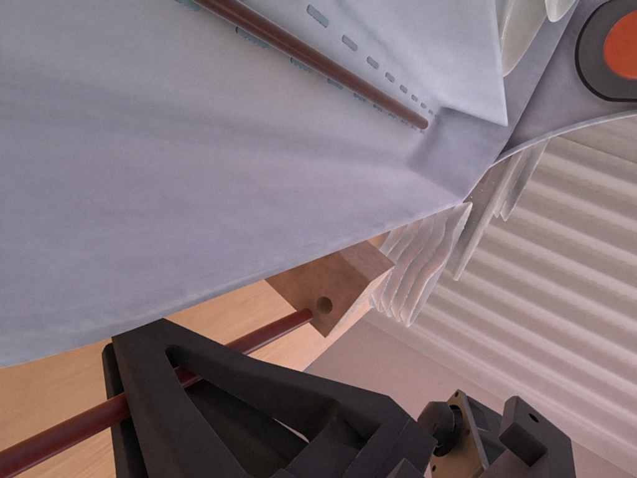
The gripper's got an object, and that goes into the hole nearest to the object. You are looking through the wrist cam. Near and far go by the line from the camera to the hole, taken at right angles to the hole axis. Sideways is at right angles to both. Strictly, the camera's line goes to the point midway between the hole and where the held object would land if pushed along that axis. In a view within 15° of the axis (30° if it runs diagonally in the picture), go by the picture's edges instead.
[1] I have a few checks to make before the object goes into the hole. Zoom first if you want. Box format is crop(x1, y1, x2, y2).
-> crop(260, 270, 360, 370)
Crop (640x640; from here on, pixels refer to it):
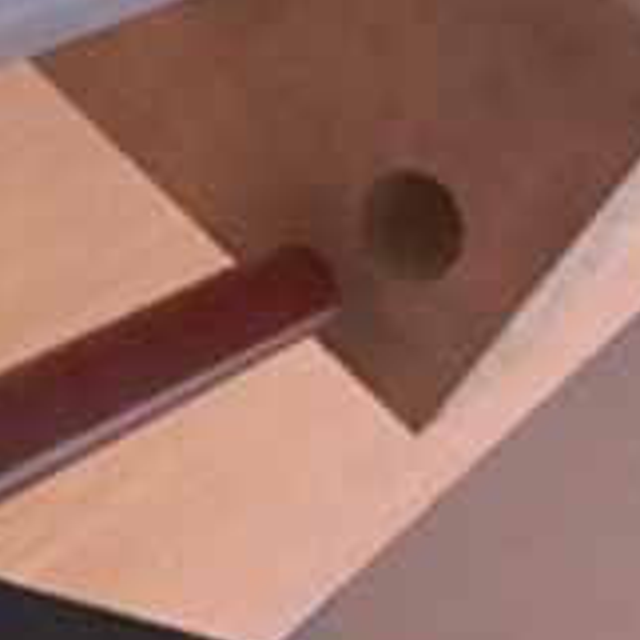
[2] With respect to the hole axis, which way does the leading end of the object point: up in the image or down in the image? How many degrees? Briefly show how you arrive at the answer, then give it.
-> Leading end at [296, 288]
30 mm back along its center line: [52, 410]
If it were straight, that would be at [64, 437]
The difference has a component of 29.3 px up in the image
At about 17.18 px/mm, that's 29.3 / 17.18 = 1.7 mm
Its back end leans asin(1.7 / 30) = 3° that way, so its leading end points down in the image
Final answer: Down, 3 degrees
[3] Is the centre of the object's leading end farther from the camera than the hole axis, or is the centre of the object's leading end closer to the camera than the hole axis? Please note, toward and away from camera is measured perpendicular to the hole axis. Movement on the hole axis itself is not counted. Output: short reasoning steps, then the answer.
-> Leading end at [296, 288], hole at [411, 226]
Gap along the axis ≈ 2.4 mm
Pushed straight in, it lands at [312, 277]
Its miss has a component of 110.8 px farther from the camera
Scale that way ≈ 12.46 px/mm
Offset = 110.8 / 12.46 = 8.9 mm
Final answer: Farther
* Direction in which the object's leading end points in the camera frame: [0.46, -0.08, 0.89]
